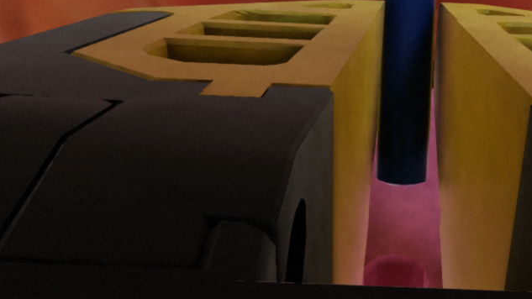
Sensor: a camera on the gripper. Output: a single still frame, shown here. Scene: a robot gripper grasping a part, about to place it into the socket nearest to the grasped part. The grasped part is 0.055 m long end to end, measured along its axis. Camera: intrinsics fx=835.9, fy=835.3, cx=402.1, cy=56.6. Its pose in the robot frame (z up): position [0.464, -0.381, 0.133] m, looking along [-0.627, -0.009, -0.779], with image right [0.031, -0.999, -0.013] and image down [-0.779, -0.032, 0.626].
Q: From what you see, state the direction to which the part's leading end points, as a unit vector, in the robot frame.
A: [-0.84, 0.01, 0.54]
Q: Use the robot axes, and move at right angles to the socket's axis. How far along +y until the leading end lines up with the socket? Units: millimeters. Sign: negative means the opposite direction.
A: 0.5
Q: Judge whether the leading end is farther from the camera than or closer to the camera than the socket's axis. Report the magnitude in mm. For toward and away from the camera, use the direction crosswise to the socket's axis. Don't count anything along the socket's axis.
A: Closer, 0.3 mm
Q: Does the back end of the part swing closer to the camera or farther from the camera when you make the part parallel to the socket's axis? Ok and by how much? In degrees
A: Closer, 33 deg
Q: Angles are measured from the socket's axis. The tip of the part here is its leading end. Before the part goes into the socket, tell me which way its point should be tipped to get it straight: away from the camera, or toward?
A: Away
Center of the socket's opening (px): (394, 281)
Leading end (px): (401, 181)
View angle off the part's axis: 75 deg
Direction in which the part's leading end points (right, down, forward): [-0.04, 0.99, 0.11]
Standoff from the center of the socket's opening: 22.5 mm
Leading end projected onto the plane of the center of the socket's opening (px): (397, 283)
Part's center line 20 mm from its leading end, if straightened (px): (406, 66)
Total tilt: 33 deg
